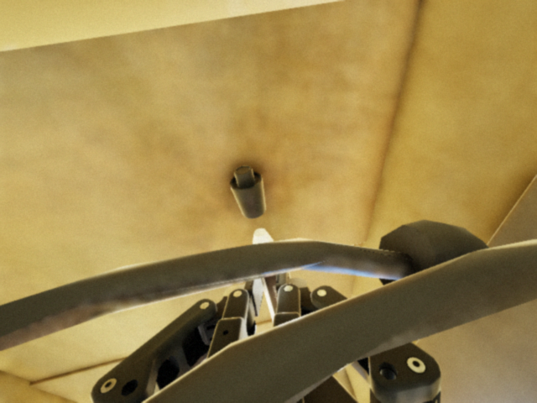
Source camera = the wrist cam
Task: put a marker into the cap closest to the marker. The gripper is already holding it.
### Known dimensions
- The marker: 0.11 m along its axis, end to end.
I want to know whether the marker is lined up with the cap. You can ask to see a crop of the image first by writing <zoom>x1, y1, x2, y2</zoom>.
<zoom>210, 180, 310, 280</zoom>
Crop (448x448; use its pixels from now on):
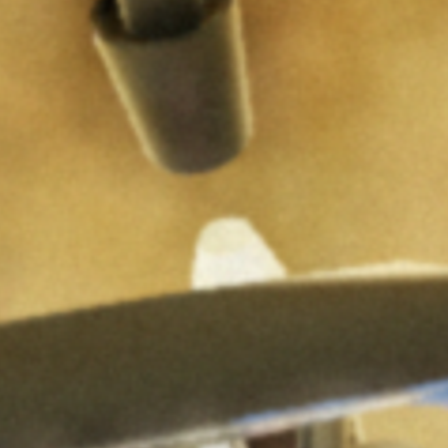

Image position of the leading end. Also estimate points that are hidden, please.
(225, 236)

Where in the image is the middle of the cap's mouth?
(198, 137)

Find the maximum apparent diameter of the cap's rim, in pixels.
103

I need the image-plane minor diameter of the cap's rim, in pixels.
66

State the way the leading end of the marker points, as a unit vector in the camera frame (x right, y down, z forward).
[-0.17, -0.82, -0.55]

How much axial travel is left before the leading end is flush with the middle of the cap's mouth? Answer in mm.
12.0 mm

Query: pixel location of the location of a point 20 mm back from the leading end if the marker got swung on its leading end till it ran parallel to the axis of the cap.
(249, 324)

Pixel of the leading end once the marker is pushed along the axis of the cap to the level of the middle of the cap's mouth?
(208, 176)

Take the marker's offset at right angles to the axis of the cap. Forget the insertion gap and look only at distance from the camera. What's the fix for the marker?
Move it away from the camera.

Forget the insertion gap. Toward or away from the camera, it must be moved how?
Away from the camera

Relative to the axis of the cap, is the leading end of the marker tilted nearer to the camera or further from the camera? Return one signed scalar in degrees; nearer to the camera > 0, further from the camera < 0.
-5
